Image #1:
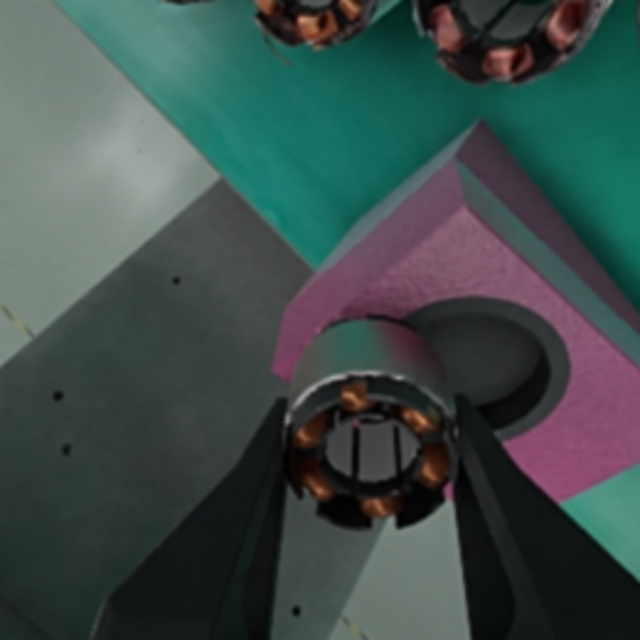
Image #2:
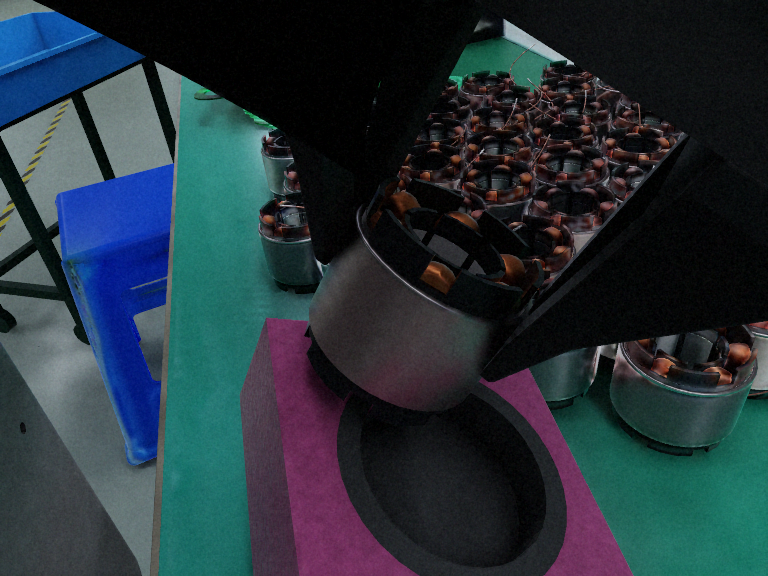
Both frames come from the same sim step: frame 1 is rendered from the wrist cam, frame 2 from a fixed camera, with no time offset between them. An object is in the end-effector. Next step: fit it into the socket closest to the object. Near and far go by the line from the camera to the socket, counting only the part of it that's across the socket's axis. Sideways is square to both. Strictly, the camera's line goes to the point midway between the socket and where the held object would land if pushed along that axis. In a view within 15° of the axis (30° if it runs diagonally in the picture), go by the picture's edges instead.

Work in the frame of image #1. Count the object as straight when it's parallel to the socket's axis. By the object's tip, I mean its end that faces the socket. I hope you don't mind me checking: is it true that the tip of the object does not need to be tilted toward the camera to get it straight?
No

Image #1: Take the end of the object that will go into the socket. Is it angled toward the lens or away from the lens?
Away from the lens

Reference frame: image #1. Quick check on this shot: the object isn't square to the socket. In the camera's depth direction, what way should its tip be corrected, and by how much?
Toward the camera, 8.9°

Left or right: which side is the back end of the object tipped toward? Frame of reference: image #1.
Right

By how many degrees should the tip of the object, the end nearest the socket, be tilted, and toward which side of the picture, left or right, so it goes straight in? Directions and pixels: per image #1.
1.9° to the right

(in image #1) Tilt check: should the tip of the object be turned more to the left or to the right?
right

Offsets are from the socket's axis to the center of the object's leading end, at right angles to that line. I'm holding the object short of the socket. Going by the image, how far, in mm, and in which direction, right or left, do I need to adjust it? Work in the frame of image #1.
29 mm, right

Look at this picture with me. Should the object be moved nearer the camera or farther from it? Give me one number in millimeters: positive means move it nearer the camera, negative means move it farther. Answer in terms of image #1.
-9 mm

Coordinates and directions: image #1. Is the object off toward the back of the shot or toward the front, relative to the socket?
Toward the front
